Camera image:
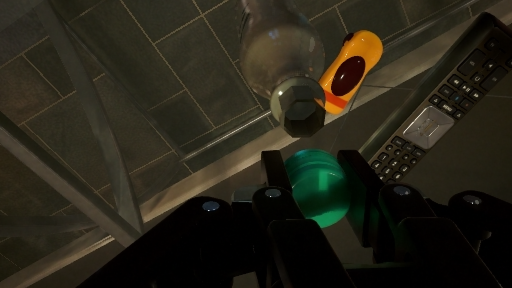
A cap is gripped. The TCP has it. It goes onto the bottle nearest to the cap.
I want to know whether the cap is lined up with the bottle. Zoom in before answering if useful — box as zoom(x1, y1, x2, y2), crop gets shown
zoom(190, 50, 390, 250)
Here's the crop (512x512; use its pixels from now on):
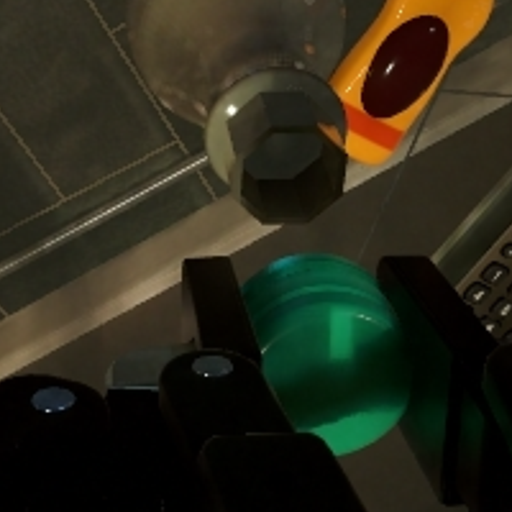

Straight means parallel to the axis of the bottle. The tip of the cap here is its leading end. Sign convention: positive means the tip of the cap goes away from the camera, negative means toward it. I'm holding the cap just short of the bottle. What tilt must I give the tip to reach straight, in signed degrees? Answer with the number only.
-8

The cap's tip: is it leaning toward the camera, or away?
away

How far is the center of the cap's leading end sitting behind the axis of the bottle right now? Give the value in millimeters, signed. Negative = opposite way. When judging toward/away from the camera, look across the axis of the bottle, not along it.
8

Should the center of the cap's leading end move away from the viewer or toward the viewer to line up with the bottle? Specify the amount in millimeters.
Toward, 8 mm
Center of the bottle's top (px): (289, 177)
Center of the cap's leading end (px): (307, 326)
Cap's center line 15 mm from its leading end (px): (324, 380)
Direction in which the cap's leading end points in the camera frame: [-0.05, -0.44, 0.90]
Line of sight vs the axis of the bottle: 32°
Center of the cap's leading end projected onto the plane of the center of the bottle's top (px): (276, 222)
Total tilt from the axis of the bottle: 8°
